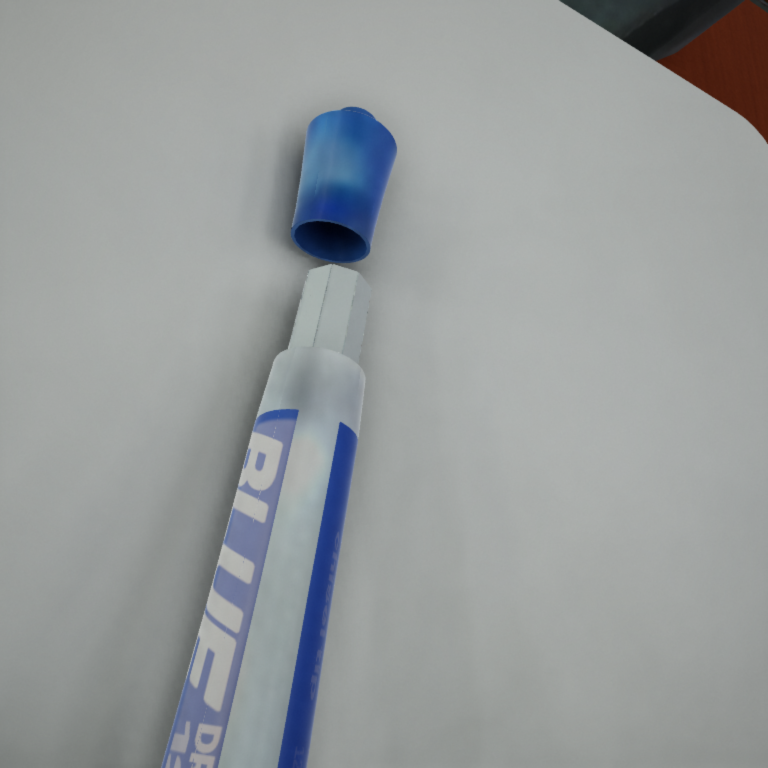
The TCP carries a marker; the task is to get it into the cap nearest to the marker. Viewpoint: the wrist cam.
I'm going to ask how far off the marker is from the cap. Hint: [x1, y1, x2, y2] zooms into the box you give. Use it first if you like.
[100, 190, 430, 520]
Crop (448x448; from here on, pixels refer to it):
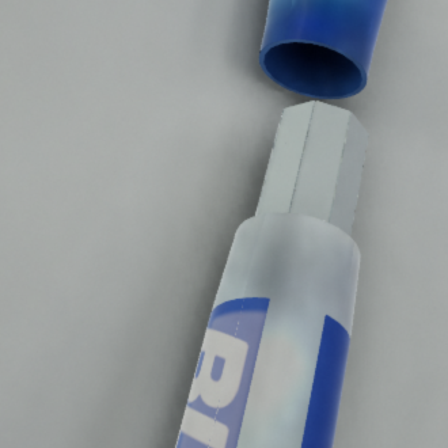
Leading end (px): (322, 132)
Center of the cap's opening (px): (313, 71)
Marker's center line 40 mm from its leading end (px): (264, 404)
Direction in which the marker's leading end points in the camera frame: [0.13, -0.85, 0.50]
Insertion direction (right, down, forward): [0.16, -0.94, 0.30]
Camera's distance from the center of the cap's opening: 12.1 cm
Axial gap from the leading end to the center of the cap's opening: 10 mm
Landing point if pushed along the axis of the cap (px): (335, 70)
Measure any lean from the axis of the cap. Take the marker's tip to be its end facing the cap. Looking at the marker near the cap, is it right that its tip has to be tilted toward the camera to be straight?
Yes
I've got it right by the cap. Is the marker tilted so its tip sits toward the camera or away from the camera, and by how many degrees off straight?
Tip away from the camera, 13°
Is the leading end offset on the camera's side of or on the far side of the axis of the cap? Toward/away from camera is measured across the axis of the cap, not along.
Camera's side
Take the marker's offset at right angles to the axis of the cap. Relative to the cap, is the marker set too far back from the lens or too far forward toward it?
Too far forward toward the lens, 2 mm.
